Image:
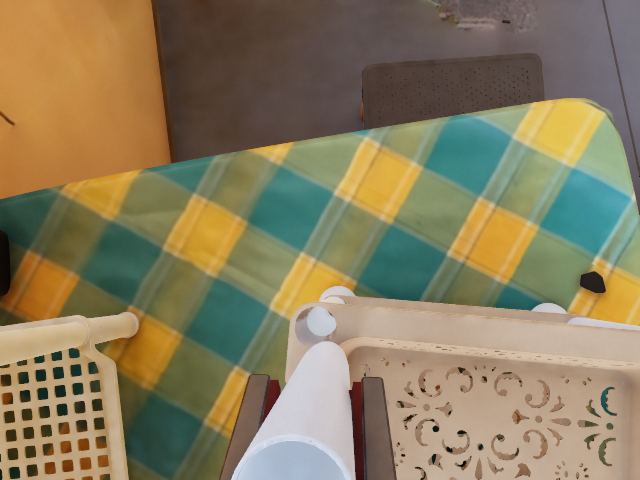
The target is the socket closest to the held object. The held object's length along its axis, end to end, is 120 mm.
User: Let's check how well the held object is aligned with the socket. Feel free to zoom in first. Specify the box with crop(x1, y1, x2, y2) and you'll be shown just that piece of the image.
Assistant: crop(200, 270, 370, 440)
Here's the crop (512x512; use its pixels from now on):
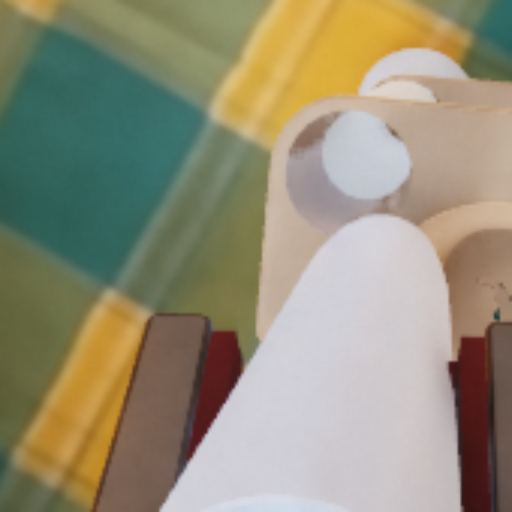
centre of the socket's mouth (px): (348, 174)
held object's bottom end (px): (380, 274)
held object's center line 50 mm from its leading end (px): (359, 362)
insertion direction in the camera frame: [0.08, 0.08, 0.99]
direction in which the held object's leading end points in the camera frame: [0.05, 0.08, 1.00]
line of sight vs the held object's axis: 9°
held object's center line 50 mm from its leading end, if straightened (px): (346, 361)
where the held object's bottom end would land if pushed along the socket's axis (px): (382, 271)
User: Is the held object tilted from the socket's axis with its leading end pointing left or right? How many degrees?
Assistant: left, 1°
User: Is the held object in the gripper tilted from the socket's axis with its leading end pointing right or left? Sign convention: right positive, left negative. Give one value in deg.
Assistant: -1
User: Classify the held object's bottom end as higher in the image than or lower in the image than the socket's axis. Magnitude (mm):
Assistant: lower, 12 mm
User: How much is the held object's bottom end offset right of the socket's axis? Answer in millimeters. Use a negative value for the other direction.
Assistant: 4
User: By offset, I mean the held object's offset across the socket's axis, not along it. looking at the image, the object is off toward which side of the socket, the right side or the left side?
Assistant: the right side
